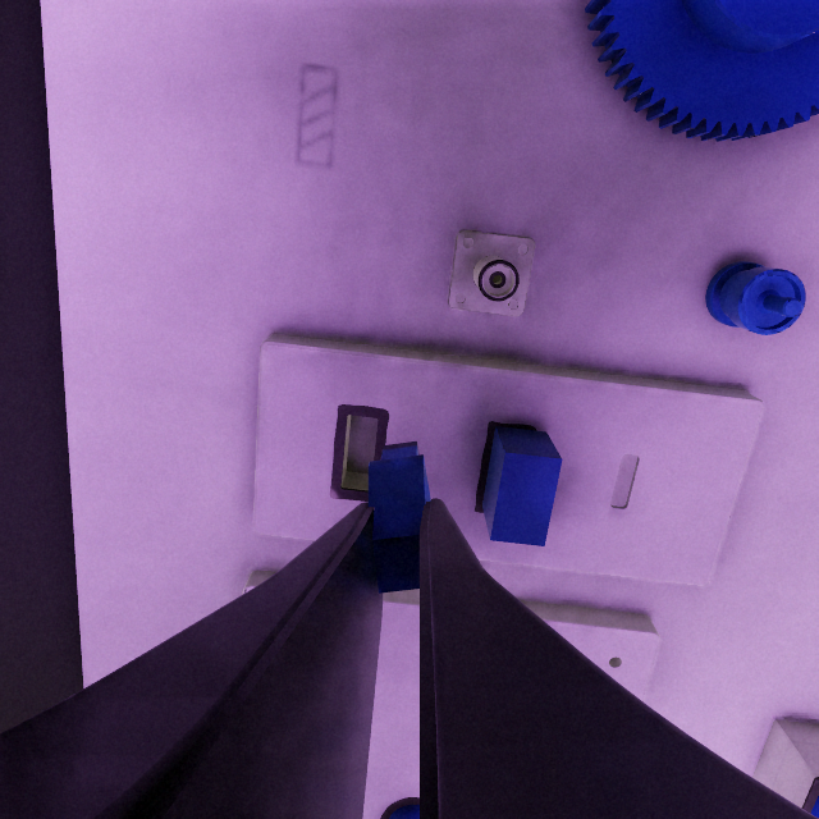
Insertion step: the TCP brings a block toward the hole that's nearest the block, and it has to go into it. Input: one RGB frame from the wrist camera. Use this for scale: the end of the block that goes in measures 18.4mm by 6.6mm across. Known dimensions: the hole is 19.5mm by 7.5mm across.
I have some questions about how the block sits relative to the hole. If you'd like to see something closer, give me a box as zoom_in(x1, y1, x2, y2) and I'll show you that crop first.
zoom_in(290, 340, 550, 600)
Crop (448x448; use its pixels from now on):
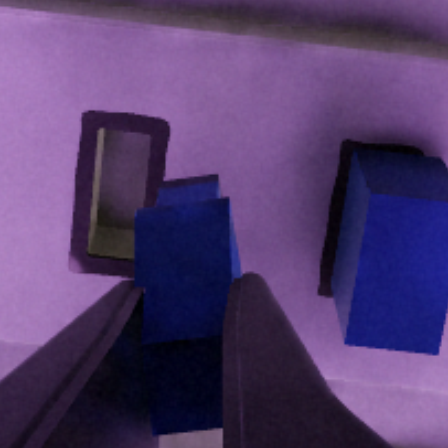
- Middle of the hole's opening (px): [118, 196]
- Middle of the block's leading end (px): [202, 251]
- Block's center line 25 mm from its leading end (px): [192, 380]
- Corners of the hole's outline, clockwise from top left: [97, 127], [152, 134], [138, 262], [85, 256]
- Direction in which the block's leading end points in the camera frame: [0.03, -0.34, 0.94]
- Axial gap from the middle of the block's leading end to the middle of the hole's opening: 26.5 mm
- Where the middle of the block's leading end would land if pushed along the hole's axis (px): [207, 168]
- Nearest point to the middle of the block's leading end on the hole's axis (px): [93, 284]
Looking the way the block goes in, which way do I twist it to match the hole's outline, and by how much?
Clockwise, 16°
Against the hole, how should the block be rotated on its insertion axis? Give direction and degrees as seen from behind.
Clockwise 16°
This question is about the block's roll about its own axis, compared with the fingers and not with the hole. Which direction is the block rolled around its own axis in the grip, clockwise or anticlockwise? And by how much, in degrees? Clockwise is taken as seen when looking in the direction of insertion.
Anticlockwise, 4°
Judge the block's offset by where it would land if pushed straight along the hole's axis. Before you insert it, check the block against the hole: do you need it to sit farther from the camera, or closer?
Farther
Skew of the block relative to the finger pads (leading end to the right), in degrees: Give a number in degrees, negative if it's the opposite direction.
-1
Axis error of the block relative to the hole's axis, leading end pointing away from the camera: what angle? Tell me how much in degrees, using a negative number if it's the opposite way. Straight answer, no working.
-2
